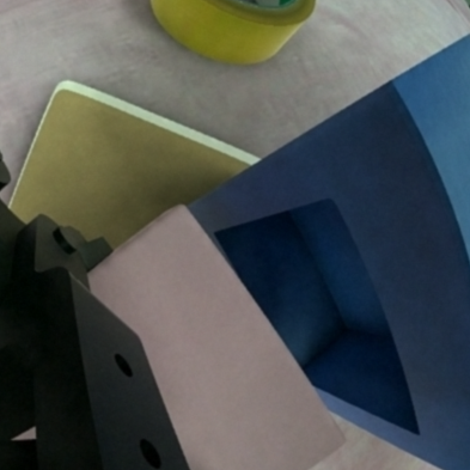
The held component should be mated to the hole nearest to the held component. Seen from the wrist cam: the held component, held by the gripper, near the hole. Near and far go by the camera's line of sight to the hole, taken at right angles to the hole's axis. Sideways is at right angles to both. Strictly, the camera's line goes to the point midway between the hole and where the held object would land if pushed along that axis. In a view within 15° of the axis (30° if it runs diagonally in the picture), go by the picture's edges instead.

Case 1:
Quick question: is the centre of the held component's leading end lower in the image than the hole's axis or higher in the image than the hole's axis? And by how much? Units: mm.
Higher, 16.2 mm

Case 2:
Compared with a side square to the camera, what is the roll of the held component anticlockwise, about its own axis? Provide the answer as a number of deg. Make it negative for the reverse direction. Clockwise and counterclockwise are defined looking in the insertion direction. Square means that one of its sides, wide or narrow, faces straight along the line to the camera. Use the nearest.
-21

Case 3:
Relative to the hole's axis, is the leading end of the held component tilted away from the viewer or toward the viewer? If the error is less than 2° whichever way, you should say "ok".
Toward

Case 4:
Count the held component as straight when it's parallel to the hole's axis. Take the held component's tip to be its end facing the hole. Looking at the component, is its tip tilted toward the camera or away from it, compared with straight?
toward

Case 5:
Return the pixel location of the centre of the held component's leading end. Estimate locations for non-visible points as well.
(244, 305)

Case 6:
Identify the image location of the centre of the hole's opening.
(309, 322)

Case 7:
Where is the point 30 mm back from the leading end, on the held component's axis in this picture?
(160, 366)

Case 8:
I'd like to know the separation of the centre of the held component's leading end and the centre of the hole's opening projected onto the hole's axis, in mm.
15.1 mm

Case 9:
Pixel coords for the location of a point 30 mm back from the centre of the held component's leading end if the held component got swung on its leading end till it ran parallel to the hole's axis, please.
(156, 367)

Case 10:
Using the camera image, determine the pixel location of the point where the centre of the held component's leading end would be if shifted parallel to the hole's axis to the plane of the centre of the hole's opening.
(282, 275)
